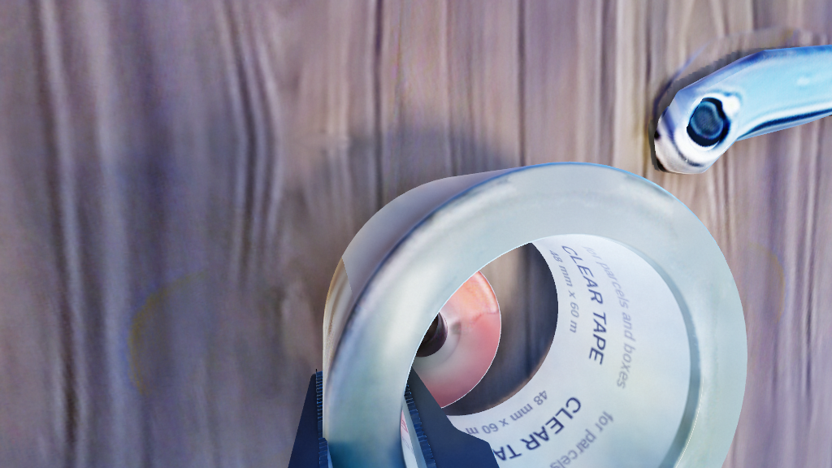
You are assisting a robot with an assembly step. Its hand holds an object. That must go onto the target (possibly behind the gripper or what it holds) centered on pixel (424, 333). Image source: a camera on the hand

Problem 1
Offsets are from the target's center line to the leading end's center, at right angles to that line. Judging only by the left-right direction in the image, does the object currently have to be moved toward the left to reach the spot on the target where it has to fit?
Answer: Yes

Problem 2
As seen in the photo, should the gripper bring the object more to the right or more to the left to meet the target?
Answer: It should bring it more to the left.

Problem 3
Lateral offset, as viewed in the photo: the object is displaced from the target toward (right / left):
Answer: Right

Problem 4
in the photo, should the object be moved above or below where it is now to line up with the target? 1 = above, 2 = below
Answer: 2

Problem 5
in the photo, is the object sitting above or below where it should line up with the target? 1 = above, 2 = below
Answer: 1
